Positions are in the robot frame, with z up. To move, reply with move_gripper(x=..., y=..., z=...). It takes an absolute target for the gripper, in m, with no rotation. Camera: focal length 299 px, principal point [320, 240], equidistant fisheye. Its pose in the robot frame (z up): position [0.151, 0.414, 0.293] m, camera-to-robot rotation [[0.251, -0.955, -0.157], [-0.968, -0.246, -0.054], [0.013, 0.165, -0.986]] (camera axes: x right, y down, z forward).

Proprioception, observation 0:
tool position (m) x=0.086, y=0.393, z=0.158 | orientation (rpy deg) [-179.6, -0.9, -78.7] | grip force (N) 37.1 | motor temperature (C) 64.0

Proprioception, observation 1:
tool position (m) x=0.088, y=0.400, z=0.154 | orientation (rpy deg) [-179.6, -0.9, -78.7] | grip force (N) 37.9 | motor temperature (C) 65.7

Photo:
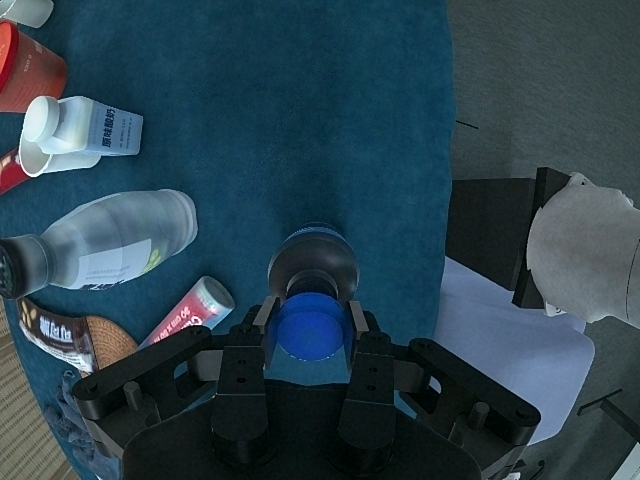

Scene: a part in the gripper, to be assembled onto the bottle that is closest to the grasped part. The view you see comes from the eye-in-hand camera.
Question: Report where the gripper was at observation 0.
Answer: x=0.086, y=0.393, z=0.158
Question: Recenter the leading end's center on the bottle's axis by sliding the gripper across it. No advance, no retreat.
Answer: move_gripper(x=0.095, y=0.402, z=0.154)
